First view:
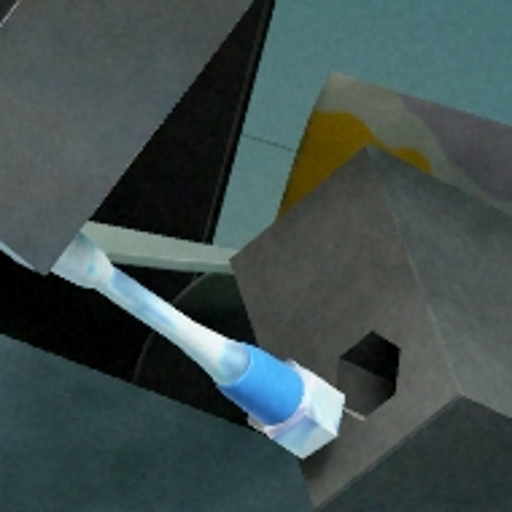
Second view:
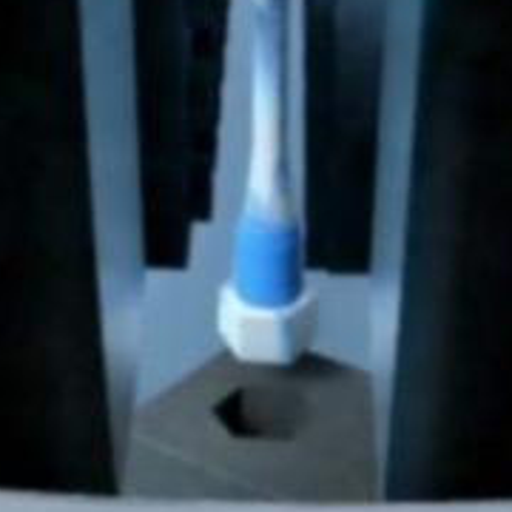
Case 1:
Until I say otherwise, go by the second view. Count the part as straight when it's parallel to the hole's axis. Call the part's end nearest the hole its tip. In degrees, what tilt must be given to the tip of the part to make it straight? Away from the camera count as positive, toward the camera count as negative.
-7.5°
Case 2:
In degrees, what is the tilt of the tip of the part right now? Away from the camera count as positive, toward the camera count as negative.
+7.5°
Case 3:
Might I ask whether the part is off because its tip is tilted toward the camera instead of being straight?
No
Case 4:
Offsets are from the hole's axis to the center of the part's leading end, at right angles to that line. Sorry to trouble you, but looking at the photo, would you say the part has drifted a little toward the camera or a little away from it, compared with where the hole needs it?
away
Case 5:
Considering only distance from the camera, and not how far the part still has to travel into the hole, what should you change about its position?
Move it closer to the camera
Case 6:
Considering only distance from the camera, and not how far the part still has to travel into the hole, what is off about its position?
It is too far from the camera
